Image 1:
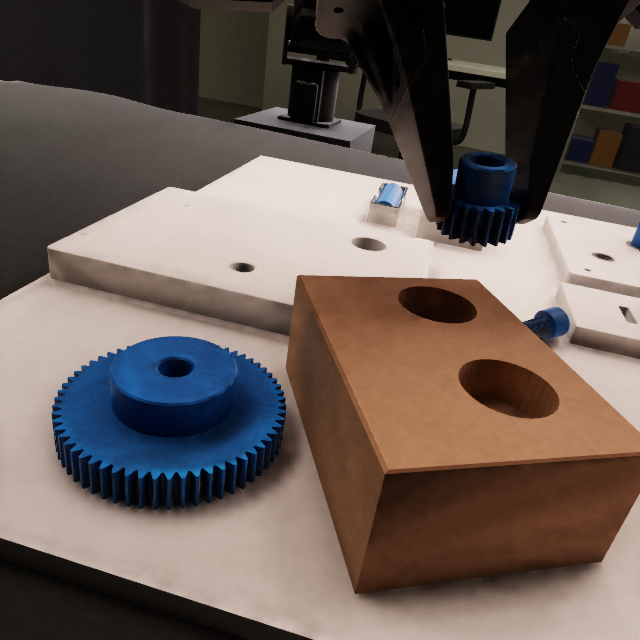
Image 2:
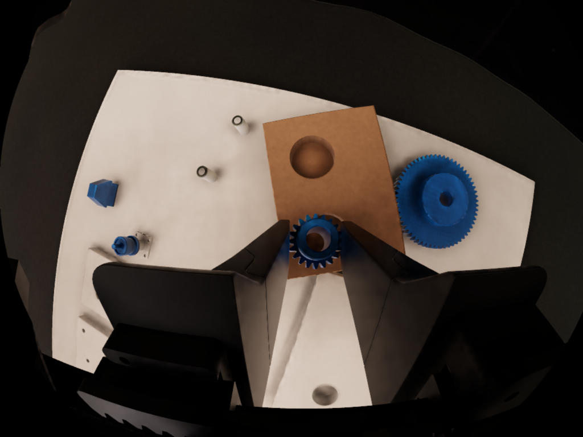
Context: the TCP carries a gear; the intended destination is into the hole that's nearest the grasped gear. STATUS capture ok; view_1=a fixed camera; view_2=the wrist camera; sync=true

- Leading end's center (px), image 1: (473, 229)
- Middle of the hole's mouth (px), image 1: (437, 303)
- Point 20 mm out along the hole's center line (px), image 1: (452, 243)
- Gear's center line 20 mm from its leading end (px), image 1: (488, 162)
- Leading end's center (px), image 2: (313, 243)
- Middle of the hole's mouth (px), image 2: (326, 236)
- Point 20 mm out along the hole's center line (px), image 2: (327, 236)
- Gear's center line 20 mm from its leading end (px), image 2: (318, 238)
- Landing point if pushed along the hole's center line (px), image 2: (314, 241)
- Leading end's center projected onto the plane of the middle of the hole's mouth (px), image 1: (453, 301)
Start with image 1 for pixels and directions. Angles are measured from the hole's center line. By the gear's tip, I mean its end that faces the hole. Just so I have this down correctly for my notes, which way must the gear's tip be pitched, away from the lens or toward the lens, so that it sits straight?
Toward
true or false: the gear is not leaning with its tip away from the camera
false
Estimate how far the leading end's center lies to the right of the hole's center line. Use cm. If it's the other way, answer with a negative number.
0.47
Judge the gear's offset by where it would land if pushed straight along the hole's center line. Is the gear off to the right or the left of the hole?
It's off to the right.
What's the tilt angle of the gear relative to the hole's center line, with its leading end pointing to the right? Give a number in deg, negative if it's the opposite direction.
3.0
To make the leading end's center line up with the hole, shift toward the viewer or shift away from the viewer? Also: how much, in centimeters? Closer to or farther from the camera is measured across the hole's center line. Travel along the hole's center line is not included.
Toward, 0.47 cm
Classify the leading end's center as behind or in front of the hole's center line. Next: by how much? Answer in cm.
Behind, 0.47 cm
